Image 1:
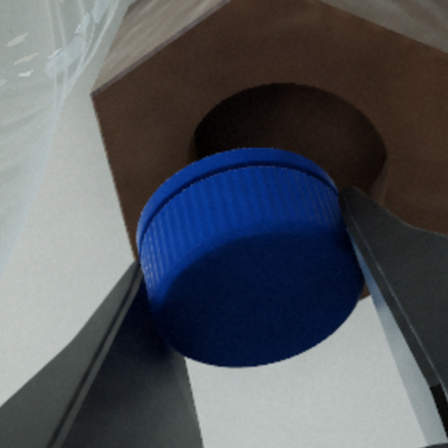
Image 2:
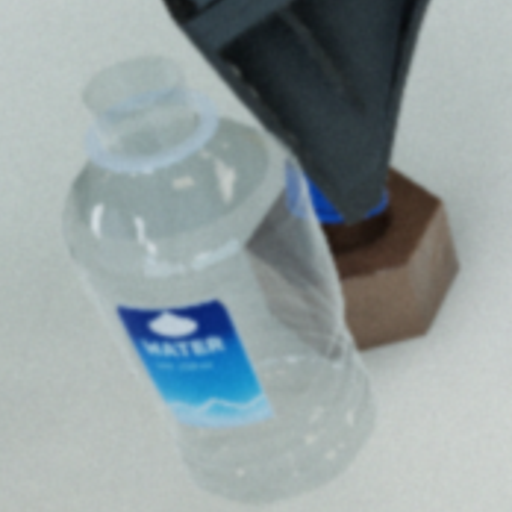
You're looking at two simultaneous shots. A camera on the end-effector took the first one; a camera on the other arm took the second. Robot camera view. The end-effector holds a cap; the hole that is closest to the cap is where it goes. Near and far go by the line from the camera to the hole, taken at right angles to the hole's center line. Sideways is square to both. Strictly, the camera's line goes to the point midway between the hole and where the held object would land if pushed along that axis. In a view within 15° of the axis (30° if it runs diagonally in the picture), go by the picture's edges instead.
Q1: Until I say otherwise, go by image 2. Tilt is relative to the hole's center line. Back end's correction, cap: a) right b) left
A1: b
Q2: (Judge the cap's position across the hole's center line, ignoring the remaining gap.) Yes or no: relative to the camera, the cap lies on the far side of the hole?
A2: No
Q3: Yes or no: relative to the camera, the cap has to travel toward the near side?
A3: No
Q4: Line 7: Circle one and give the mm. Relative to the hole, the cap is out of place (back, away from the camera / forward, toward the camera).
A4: Forward, toward the camera, 6.1 mm
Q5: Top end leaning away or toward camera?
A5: away
